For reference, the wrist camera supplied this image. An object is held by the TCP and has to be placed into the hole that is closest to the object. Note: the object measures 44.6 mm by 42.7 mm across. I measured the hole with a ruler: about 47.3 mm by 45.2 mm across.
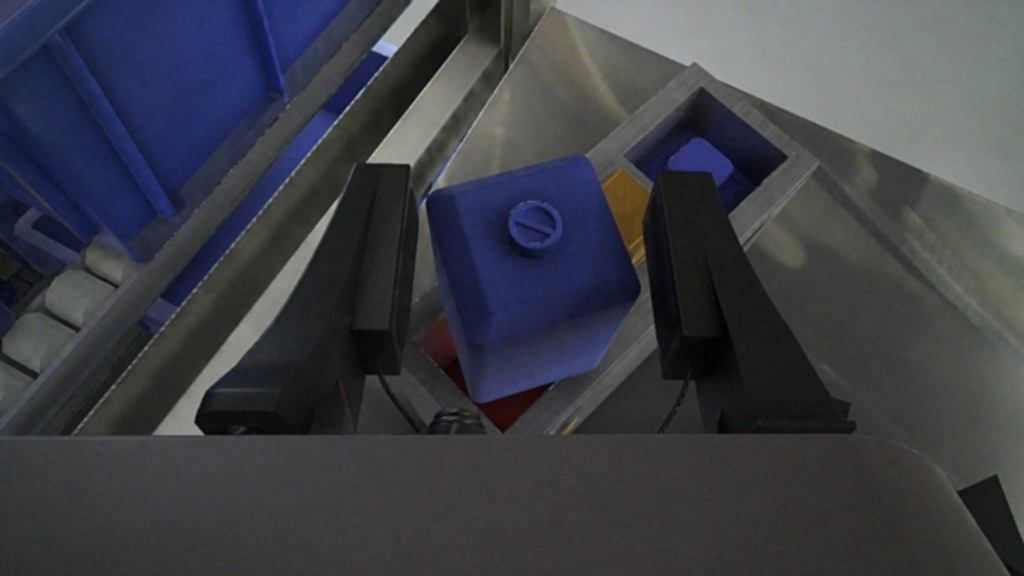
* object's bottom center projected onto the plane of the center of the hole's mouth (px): [517, 335]
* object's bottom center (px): [518, 327]
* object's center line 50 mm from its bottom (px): [527, 270]
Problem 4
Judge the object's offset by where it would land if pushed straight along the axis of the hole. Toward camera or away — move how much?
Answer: 2 mm toward the camera.
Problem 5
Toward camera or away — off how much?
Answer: 2 mm away from the camera.
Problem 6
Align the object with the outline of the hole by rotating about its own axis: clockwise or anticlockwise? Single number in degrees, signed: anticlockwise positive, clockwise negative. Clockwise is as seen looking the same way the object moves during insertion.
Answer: 26
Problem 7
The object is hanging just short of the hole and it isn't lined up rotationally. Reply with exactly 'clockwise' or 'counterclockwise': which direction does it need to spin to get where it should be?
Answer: counterclockwise
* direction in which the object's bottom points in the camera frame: [-0.04, 0.36, 0.93]
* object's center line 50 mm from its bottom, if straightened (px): [525, 271]
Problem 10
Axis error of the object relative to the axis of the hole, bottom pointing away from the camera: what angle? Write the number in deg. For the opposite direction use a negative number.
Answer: 0
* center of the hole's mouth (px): [506, 339]
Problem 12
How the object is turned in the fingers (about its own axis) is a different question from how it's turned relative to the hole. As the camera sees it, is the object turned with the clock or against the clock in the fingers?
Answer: against
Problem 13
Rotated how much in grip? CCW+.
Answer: +18°
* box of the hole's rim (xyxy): [412, 253, 599, 434]
